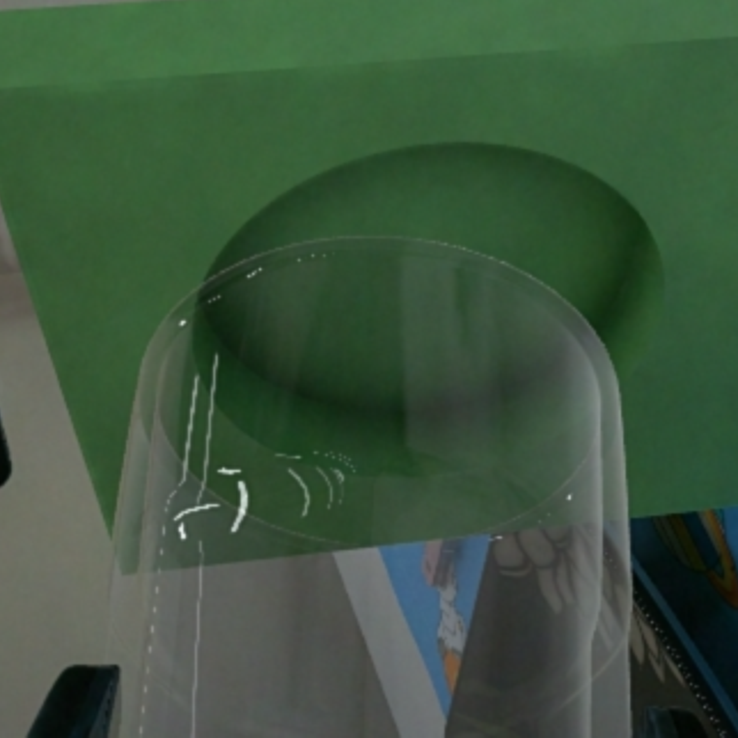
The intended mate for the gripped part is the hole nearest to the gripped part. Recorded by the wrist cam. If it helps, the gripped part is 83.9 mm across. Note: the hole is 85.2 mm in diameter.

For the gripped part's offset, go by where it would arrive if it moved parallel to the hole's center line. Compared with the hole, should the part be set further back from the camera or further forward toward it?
Further forward

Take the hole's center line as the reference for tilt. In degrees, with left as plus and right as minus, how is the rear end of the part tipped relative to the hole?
+8°

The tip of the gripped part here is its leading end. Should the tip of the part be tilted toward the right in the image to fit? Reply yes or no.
no

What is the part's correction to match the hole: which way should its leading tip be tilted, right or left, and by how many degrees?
Left, 8 degrees

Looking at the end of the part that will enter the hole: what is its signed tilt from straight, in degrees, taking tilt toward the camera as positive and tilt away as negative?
-2°

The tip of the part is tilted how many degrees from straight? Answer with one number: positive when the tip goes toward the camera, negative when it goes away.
-2°

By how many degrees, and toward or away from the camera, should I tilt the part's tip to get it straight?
2 degrees, toward the camera.

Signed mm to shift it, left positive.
-11.7 mm

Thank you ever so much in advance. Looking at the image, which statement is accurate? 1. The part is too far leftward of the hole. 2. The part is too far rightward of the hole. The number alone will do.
1
